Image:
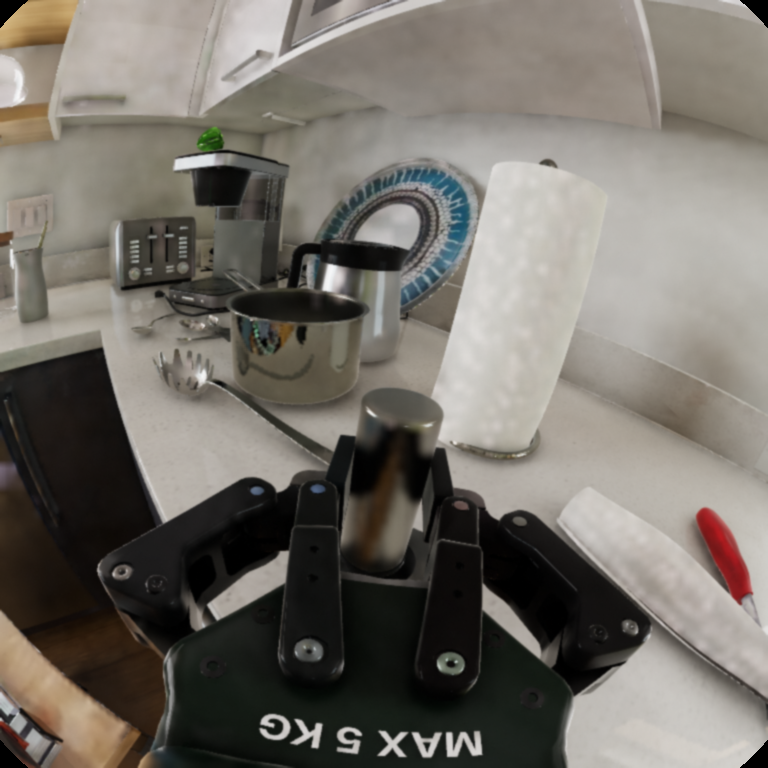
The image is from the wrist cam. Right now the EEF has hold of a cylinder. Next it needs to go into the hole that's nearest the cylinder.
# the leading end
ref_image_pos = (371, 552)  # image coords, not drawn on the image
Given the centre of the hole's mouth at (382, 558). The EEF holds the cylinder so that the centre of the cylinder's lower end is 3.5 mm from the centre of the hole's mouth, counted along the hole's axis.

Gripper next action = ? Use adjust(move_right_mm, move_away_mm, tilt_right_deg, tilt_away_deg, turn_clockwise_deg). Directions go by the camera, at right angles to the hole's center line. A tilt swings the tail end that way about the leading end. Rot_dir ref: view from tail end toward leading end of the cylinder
adjust(5.8, 0.2, -1, -4, 0)
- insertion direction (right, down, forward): [-0.14, 0.90, 0.42]
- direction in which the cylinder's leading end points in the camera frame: [-0.16, 0.92, 0.36]
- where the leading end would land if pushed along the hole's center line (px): (370, 556)
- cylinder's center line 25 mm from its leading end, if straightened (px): (378, 518)
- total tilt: 3.9 deg
